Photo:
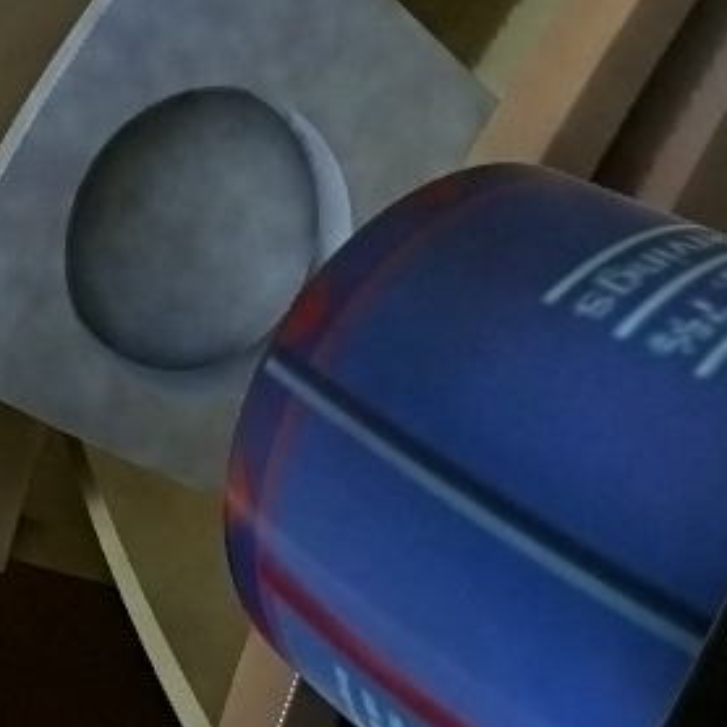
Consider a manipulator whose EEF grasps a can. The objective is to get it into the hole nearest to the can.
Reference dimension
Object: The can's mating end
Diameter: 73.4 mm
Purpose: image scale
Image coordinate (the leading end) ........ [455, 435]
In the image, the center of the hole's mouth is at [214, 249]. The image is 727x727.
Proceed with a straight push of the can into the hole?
Not yet. Tilt the can's tail end 10° left and 11° up in the image, pivoting on its leading end. Shift the can 0.7 mm left. Then slide it straight in.
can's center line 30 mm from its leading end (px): [637, 544]
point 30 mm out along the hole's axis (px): [251, 282]
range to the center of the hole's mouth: 21.6 cm
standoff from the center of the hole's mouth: 112.8 mm
